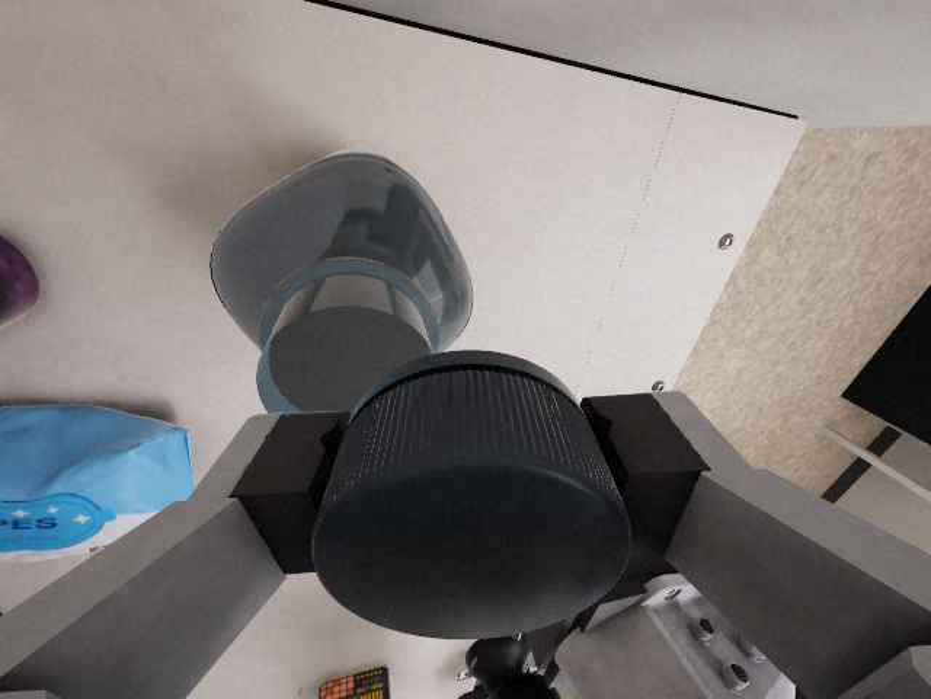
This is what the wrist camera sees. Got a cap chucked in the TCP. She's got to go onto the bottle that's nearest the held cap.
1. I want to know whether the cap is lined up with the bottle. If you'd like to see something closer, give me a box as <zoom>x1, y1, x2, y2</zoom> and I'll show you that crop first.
<zoom>180, 179, 700, 699</zoom>
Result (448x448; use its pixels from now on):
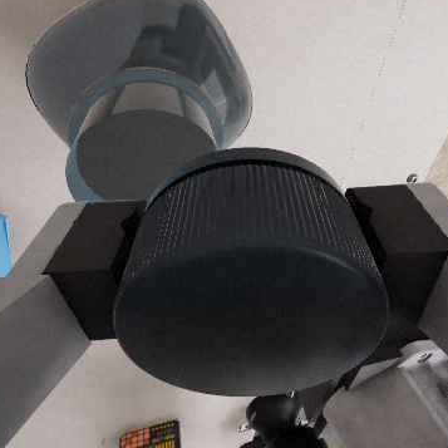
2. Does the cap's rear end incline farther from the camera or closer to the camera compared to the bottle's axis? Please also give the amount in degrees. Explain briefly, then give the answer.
If it were straight, the cap would be seen about 49° from end-on
It's seen about 47° from end-on
Its rear end leans 49 - 47 = 2° closer to the camera, so its leading end points farther from the camera
Answer: 2 deg closer
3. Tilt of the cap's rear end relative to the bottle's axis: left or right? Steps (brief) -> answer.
Leading end at (247, 234)
10 mm back along its center line: (250, 281)
If it were straight, that would be at (263, 280)
The difference has a component of 13.1 px left
At about 6.07 px/mm, that's 13.1 / 6.07 = 2.2 mm
Its rear end leans asin(2.2 / 10) = 13° that way, so its leading end points right
Answer: left
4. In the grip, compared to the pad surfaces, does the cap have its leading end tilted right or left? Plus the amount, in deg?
0 deg
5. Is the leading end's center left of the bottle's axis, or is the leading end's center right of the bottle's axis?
right
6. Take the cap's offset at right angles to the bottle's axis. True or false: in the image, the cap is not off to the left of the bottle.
True
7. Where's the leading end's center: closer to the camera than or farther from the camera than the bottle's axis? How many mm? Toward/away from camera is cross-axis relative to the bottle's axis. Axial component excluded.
4.7 mm farther
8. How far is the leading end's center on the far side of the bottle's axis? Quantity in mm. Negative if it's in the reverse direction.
4.7
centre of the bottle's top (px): (149, 177)
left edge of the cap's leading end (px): (146, 239)
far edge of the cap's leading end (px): (250, 296)
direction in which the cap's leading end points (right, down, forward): [-0.03, -0.51, 0.86]
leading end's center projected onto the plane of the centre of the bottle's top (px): (229, 180)
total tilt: 12 deg
